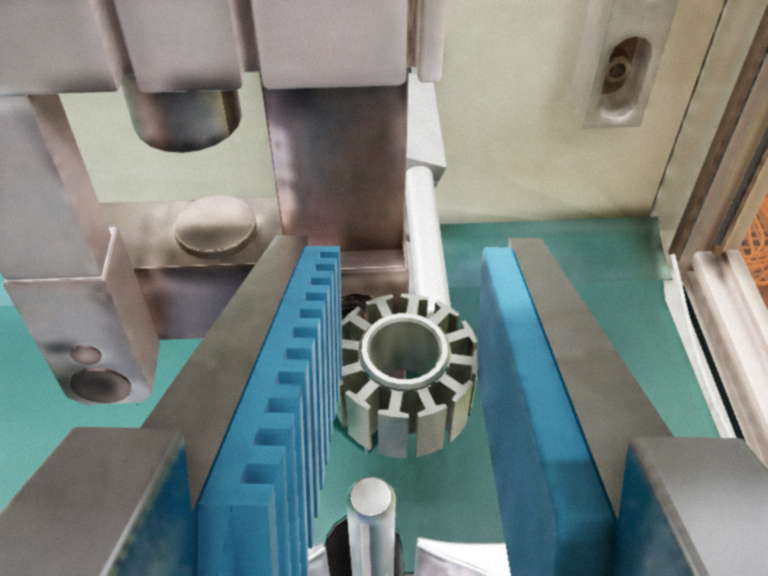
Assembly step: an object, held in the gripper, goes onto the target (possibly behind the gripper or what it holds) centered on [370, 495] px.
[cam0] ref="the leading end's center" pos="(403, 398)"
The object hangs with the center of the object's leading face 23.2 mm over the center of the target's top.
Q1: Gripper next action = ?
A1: Shift the object 4 mm to the left and 2 mm nearer to the camera. Then push it straight on.
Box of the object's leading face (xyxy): [334, 342, 471, 461]
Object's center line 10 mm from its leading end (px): (404, 354)
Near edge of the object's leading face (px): (403, 461)
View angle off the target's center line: 26°
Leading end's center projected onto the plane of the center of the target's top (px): (400, 482)
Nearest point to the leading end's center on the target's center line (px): (368, 412)
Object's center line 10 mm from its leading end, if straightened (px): (404, 352)
